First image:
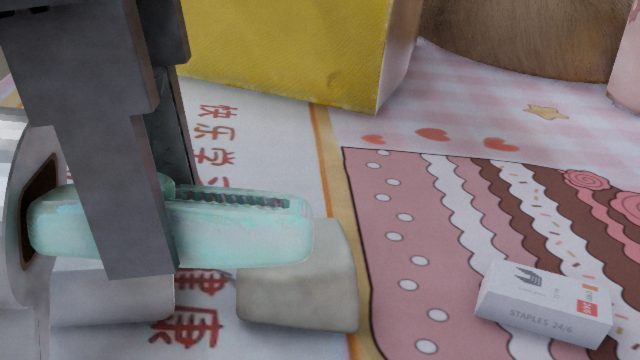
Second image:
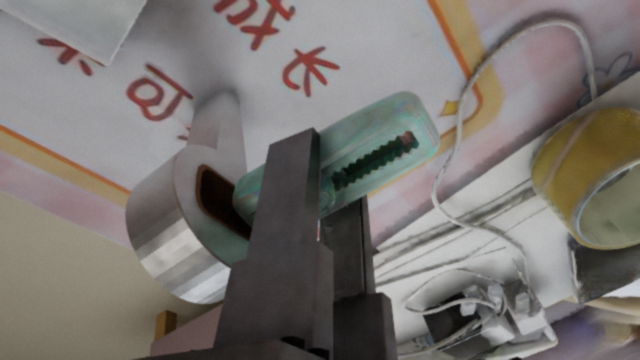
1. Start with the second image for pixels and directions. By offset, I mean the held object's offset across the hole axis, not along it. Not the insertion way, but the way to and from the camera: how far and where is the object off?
3.1 mm too far from the camera

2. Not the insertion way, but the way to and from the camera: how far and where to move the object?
3.1 mm closer to the camera

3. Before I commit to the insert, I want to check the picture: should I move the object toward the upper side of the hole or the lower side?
Move it toward the upper side in the picture.

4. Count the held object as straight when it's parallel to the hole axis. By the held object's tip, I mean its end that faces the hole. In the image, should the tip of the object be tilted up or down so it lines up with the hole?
down

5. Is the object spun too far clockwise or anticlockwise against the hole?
clockwise

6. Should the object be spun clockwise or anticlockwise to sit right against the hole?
anticlockwise

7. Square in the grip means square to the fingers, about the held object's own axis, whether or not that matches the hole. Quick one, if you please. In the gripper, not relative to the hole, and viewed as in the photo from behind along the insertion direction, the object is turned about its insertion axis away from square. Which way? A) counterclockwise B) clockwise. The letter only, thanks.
B

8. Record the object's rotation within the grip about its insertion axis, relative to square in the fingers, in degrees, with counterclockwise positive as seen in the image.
-12°
